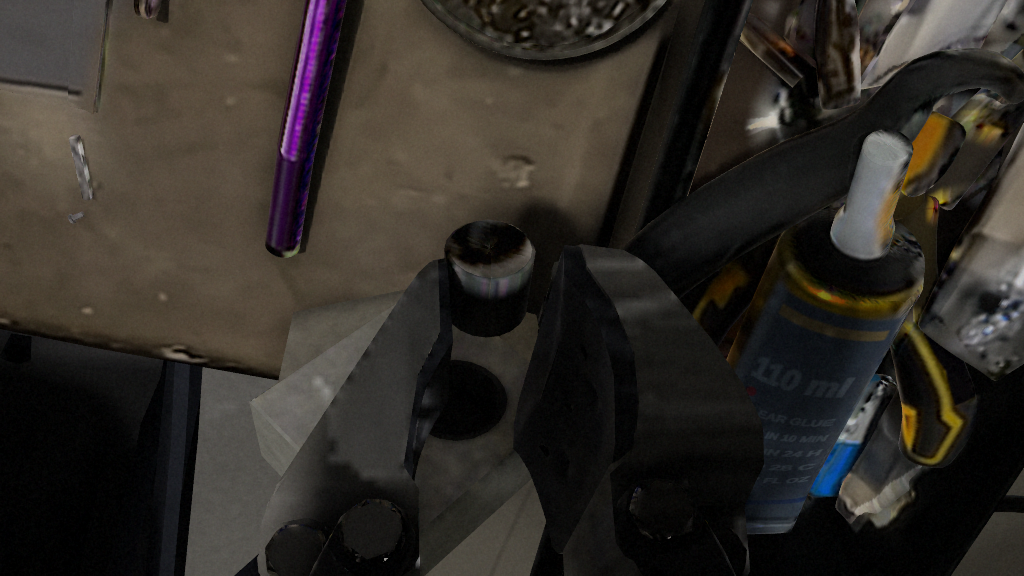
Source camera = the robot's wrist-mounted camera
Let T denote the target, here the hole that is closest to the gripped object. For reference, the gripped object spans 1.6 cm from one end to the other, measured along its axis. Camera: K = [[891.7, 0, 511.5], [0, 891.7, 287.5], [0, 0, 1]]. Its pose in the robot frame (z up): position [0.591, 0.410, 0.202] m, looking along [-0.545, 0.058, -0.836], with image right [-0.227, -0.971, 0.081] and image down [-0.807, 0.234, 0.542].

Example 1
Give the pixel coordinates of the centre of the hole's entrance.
[455, 398]

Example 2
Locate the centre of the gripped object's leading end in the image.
[484, 306]

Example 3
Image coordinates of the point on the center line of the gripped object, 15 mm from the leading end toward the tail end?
[491, 251]

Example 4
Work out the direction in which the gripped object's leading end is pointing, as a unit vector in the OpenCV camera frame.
[-0.09, 0.60, 0.79]

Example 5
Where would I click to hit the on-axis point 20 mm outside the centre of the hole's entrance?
[459, 338]

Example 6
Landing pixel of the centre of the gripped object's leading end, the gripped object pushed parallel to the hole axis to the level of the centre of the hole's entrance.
[472, 413]

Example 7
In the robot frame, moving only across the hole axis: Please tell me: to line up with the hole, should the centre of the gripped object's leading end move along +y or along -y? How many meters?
+y, 0.0031 m

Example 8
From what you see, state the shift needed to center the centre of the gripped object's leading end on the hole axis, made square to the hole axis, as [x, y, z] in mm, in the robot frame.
[2.0, 3.1, -3.4]

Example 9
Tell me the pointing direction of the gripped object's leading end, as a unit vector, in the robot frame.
[-0.90, 0.28, -0.34]

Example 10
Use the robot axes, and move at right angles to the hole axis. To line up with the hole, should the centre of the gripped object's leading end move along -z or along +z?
-z

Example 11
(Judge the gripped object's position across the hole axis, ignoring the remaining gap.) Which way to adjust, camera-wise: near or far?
Far.

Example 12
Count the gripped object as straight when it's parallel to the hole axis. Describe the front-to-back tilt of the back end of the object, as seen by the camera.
Leaning toward the camera

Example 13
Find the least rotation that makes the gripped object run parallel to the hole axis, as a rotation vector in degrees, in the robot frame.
[1, 3, 0]
